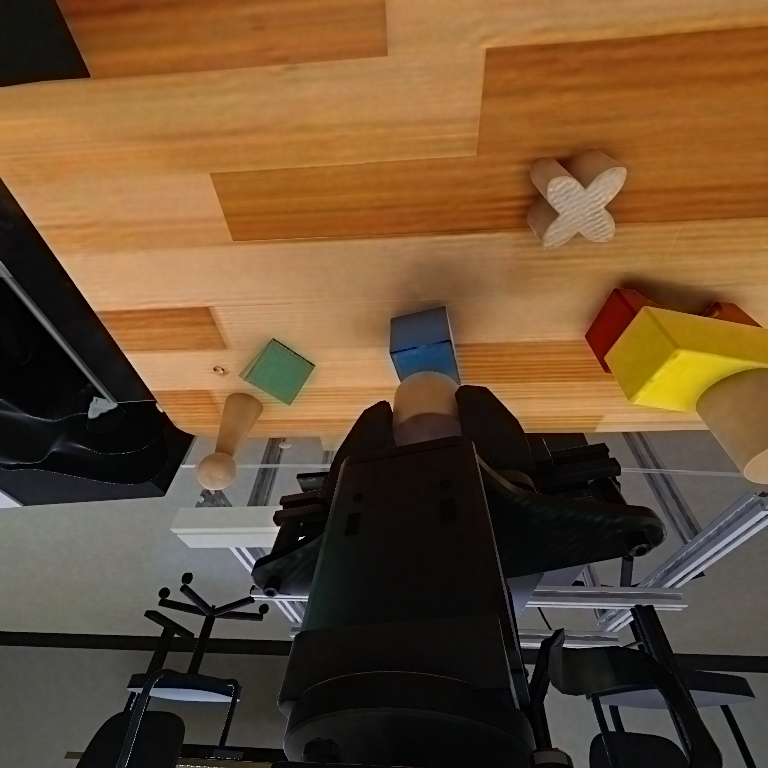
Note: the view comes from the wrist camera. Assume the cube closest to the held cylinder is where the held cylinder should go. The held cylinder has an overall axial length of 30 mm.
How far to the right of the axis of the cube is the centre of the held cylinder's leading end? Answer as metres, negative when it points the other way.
0.000
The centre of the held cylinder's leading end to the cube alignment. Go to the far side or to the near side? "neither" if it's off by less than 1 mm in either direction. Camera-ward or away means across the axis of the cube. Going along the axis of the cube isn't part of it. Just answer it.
Far side
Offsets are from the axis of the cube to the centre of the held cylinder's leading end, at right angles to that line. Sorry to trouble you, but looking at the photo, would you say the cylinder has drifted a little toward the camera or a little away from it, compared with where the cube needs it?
toward
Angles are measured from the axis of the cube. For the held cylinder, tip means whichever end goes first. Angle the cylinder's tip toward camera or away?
toward
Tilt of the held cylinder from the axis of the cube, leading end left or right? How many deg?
0°
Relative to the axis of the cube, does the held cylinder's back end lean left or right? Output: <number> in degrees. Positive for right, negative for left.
0
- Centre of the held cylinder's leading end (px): (427, 400)
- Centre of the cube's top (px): (426, 370)
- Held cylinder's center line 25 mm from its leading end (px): (430, 436)
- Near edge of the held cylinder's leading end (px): (426, 370)
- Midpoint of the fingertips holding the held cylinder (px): (428, 415)
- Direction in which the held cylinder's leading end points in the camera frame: [0.07, -0.49, 0.87]
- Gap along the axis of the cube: 0.023 m
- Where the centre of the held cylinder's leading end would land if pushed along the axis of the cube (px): (425, 364)
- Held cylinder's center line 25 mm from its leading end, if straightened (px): (430, 448)
